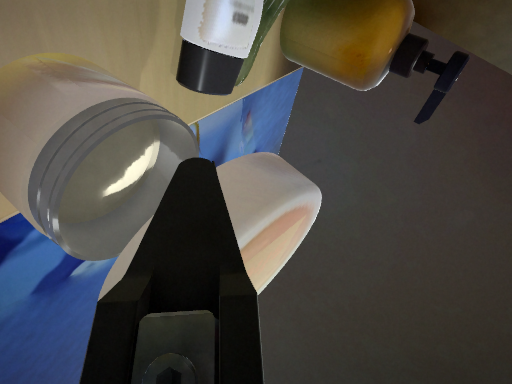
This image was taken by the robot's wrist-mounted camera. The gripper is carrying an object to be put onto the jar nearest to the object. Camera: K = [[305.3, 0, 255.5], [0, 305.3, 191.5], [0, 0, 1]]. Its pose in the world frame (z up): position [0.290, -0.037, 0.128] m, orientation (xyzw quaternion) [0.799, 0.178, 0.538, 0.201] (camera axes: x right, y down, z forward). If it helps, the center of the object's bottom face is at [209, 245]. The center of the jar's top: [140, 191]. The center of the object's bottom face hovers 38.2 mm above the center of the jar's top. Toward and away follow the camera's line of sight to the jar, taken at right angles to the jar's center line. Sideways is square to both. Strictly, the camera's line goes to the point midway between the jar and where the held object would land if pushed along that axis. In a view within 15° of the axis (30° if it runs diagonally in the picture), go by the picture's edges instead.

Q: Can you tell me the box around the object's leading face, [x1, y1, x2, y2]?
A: [95, 151, 286, 331]
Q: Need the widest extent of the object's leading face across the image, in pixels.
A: 245 px
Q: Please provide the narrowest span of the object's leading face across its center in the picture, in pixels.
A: 92 px
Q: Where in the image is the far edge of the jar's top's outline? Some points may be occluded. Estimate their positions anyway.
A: [172, 217]
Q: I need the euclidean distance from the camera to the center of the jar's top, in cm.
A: 12.2 cm
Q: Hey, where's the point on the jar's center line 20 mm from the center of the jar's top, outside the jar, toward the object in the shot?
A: [177, 221]
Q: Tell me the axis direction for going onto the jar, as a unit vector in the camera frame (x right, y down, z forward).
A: [-0.79, -0.51, 0.34]
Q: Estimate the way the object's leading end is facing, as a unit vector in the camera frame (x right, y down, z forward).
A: [-0.70, -0.61, 0.37]
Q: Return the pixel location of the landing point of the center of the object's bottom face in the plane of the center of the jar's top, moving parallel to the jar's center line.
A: [129, 182]
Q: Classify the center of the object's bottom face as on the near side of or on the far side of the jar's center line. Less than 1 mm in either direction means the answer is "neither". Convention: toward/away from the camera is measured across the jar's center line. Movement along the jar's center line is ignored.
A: Near side
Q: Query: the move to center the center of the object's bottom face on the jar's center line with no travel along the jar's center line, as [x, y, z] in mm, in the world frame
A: [7.4, -3.1, 0.0]
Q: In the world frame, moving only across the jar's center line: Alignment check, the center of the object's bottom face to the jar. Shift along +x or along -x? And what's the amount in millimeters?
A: +x, 7.4 mm
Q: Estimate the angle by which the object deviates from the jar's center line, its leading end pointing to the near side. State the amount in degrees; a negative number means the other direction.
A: 0
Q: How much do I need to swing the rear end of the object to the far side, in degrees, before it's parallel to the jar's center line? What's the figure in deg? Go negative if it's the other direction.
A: 0
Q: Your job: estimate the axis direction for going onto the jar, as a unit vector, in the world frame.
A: [0.00, 0.00, -1.00]
